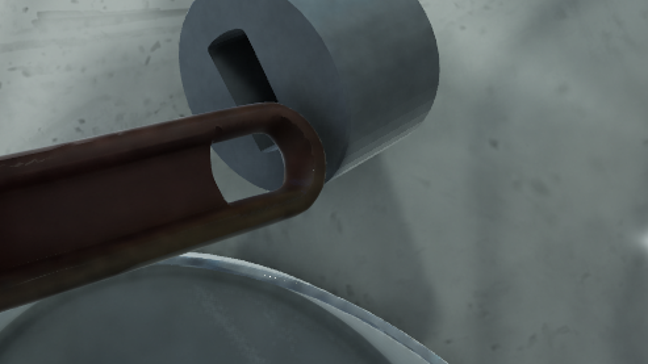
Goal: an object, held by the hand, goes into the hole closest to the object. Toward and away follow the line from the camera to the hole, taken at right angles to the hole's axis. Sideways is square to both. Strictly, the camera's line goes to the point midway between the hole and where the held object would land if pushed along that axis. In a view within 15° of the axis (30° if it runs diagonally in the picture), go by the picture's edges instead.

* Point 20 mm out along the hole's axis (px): (175, 122)
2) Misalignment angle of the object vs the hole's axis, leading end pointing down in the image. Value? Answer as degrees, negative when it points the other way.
10
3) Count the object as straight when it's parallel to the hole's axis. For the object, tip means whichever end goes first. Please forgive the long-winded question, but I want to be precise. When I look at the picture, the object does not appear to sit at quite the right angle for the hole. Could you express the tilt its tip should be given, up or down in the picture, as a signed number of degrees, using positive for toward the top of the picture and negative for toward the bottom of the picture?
+10°
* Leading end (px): (313, 148)
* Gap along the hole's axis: 3.1 mm
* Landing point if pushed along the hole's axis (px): (324, 142)
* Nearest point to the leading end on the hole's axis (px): (240, 94)
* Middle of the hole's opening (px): (250, 89)
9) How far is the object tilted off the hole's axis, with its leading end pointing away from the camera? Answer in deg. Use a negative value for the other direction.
0
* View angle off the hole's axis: 49 degrees
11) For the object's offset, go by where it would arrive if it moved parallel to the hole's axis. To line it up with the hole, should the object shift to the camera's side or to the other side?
the other side
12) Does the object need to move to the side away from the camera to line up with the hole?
Yes
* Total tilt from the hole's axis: 10 degrees
